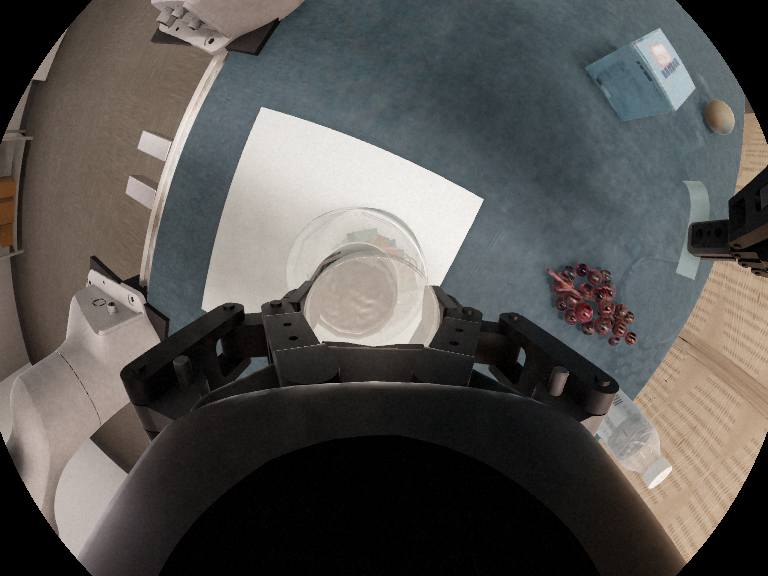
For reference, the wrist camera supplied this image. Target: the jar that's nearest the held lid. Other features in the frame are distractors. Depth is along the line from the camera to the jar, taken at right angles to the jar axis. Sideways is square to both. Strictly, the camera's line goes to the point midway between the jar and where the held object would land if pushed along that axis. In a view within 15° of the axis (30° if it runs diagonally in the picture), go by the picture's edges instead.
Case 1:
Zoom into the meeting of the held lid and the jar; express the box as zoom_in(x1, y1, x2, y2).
zoom_in(220, 210, 460, 450)
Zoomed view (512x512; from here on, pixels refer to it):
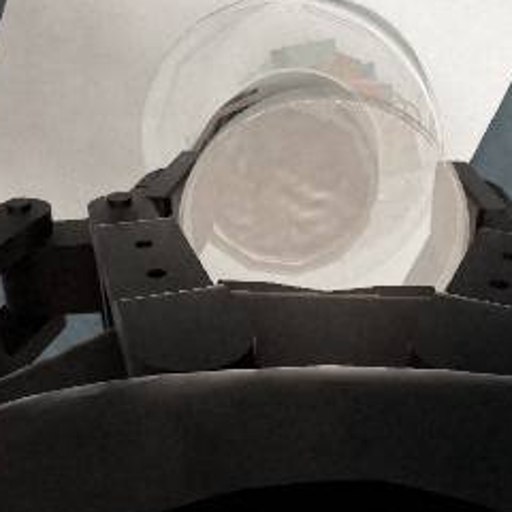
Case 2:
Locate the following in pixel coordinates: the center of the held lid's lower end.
[323, 226]
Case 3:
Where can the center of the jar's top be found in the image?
[278, 189]
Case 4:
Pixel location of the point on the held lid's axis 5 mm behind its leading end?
[323, 235]
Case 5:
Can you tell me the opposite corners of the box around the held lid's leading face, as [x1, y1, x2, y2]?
[185, 87, 461, 342]
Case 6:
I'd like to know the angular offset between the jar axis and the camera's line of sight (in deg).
22
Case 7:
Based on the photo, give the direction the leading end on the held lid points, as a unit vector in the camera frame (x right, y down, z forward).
[-0.04, -0.29, 0.96]
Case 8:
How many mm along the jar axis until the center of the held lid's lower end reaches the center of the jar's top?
33.6 mm
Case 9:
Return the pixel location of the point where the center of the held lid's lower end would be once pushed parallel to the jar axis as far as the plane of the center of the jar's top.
[335, 175]
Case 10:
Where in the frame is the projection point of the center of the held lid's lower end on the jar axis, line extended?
[252, 242]
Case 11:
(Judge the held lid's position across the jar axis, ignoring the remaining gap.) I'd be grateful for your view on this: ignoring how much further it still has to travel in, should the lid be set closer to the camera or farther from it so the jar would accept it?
farther
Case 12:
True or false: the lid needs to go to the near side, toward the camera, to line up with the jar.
False
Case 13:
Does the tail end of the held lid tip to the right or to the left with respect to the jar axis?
right
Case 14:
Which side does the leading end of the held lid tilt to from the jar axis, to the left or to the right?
left
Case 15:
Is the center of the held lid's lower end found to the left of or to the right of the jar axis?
right
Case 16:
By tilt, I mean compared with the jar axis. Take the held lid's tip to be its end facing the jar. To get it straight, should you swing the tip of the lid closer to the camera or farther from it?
closer
